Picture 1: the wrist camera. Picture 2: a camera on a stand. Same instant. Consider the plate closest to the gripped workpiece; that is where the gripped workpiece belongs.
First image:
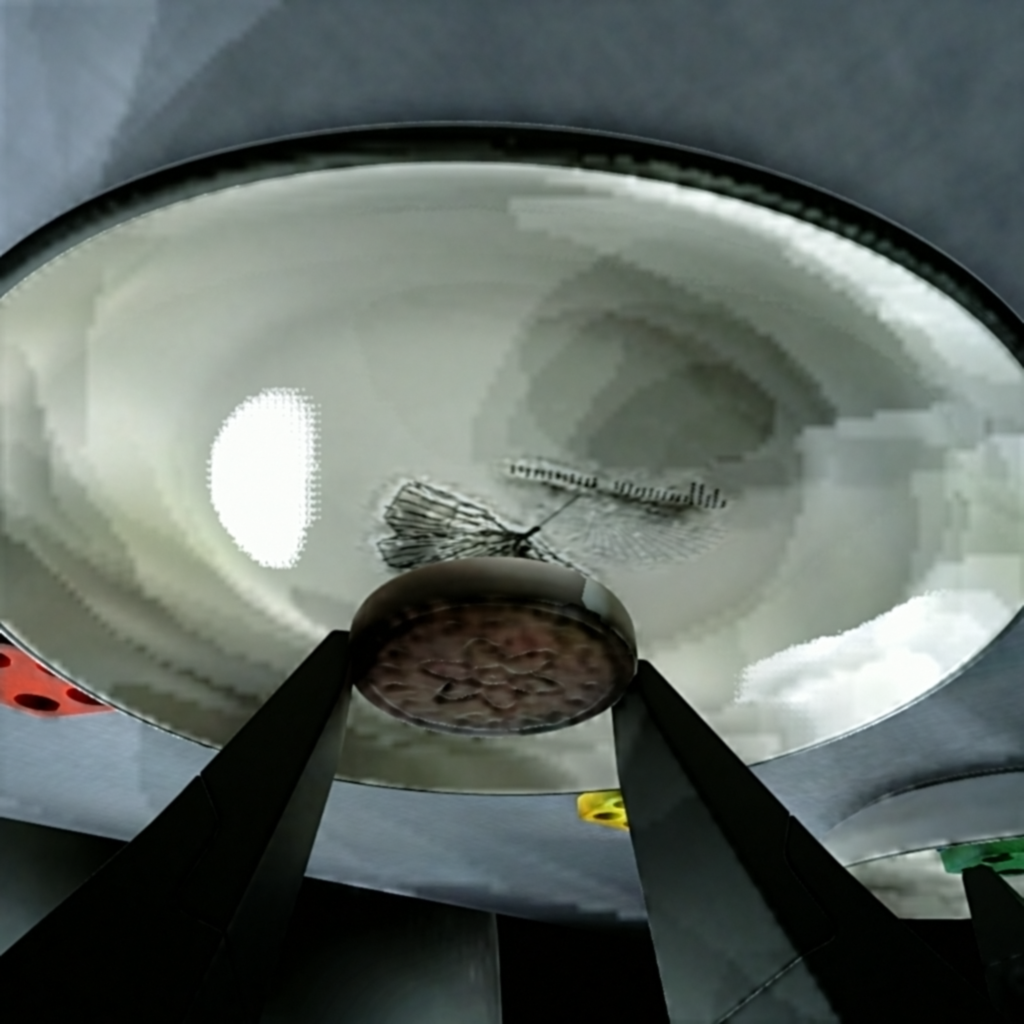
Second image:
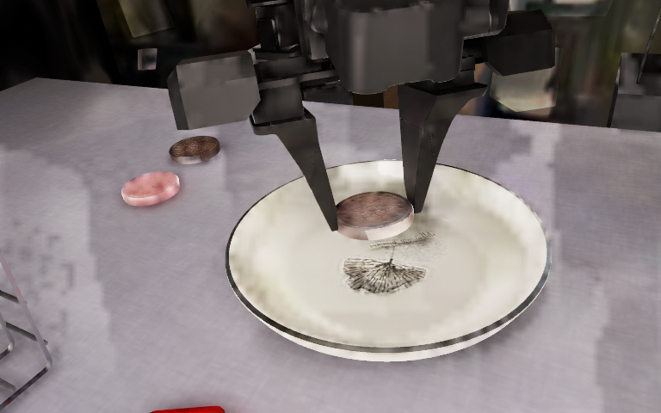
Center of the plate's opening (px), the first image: (496, 648)
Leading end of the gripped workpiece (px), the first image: (492, 637)
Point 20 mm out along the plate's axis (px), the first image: (494, 759)
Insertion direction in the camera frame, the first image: [0.01, -0.78, 0.62]
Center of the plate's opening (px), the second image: (381, 232)
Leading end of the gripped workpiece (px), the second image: (372, 220)
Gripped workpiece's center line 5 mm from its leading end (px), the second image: (372, 212)
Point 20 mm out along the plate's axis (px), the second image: (380, 202)
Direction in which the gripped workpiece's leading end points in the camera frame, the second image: [0.11, 0.88, 0.47]
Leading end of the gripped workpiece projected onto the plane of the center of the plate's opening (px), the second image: (373, 224)
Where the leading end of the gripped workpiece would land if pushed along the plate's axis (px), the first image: (493, 622)

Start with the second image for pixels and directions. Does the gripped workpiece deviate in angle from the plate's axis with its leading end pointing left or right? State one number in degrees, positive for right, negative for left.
1

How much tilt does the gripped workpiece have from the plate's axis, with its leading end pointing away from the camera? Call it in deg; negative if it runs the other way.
-4

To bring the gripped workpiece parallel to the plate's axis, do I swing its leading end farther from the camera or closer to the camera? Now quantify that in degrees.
4° farther

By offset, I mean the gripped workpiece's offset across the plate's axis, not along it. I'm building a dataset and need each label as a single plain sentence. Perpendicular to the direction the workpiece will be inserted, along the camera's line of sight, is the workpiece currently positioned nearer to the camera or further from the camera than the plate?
It is positioned further from the camera.

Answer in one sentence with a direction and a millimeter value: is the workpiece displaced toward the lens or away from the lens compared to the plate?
It is displaced 8.4 mm away from the lens.

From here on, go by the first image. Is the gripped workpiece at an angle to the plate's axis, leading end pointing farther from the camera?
Yes

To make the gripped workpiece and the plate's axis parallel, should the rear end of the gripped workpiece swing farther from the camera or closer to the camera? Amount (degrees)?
4° farther
